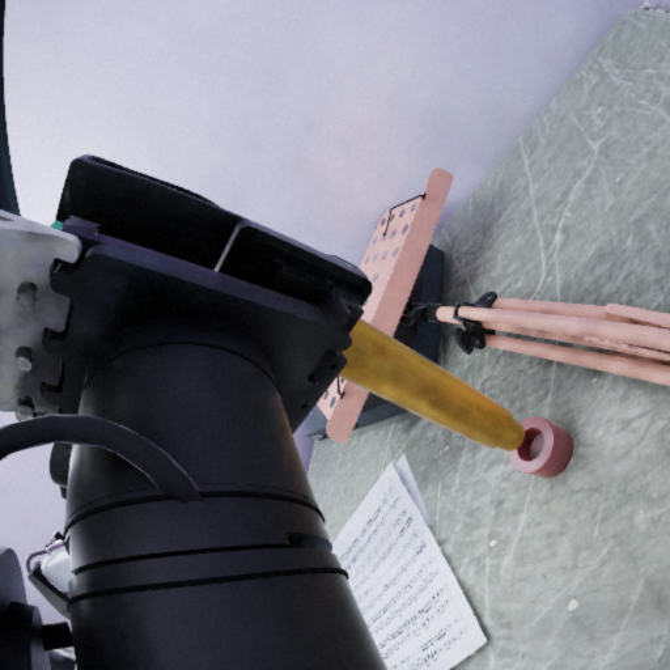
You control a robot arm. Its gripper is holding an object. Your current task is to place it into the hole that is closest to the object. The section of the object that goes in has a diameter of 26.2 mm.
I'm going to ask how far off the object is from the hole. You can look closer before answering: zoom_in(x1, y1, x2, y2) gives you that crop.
zoom_in(390, 350, 590, 550)
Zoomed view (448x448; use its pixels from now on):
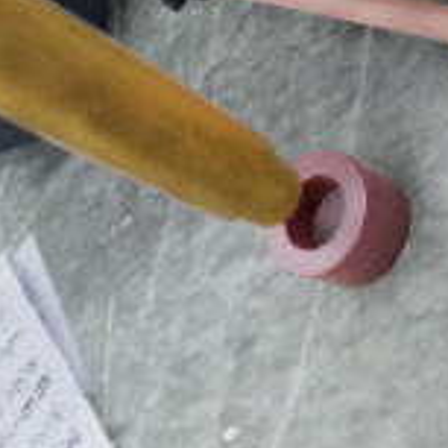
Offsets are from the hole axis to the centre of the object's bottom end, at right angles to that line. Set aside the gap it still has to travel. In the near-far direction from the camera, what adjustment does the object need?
Move it farther from the camera.
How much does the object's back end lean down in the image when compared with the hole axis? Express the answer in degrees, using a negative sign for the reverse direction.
-5.8
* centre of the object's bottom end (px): [275, 196]
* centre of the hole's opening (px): [313, 212]
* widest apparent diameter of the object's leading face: 70 px
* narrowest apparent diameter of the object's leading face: 48 px
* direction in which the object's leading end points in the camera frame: [0.85, 0.47, 0.23]
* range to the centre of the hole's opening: 29.6 cm
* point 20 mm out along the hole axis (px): [281, 201]
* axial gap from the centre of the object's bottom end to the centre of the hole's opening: 29 mm
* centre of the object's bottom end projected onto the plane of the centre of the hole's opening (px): [323, 213]
